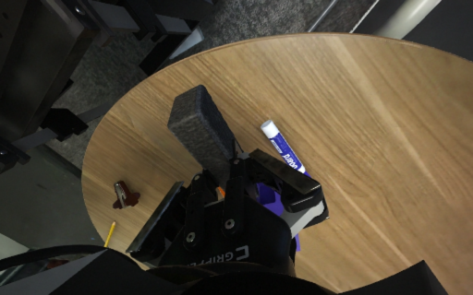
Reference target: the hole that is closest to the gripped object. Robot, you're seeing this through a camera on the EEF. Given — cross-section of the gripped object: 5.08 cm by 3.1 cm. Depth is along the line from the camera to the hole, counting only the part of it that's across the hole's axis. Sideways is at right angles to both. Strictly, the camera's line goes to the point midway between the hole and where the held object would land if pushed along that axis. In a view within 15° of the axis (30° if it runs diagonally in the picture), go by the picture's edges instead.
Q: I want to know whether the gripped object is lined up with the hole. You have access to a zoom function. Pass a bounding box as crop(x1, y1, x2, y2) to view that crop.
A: crop(100, 80, 280, 260)
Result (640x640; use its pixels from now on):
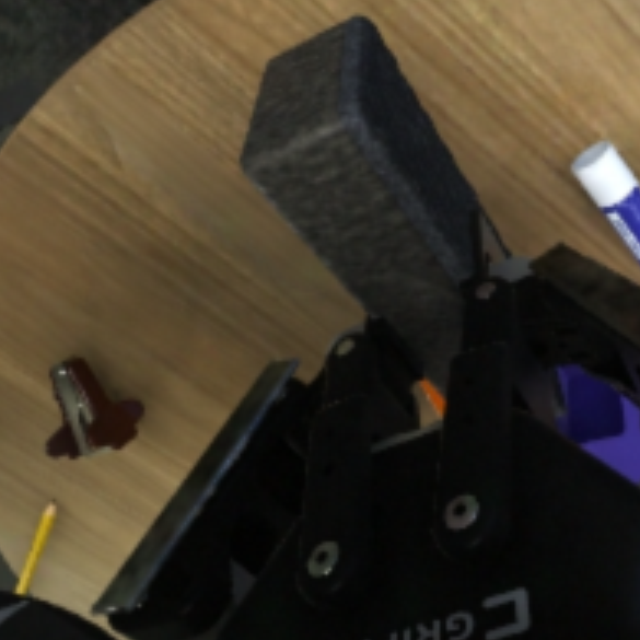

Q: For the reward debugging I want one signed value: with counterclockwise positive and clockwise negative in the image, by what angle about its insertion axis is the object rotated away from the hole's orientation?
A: 9.9°

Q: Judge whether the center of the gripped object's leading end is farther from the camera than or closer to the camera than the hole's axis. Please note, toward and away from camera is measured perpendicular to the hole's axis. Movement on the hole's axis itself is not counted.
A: closer

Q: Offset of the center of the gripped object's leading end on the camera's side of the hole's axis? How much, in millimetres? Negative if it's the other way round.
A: +2.7

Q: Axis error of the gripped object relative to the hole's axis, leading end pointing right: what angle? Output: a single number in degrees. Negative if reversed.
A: -1.3
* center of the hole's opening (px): (576, 378)
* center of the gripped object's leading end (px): (515, 370)
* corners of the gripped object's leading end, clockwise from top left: (469, 332), (541, 304), (570, 416), (485, 447)
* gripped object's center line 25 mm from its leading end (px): (485, 329)
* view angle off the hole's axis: 36.6°
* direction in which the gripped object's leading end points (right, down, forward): [0.41, 0.66, 0.63]
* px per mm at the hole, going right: 2.7
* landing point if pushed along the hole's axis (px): (544, 409)
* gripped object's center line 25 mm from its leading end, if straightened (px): (484, 330)
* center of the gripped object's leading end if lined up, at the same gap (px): (549, 338)
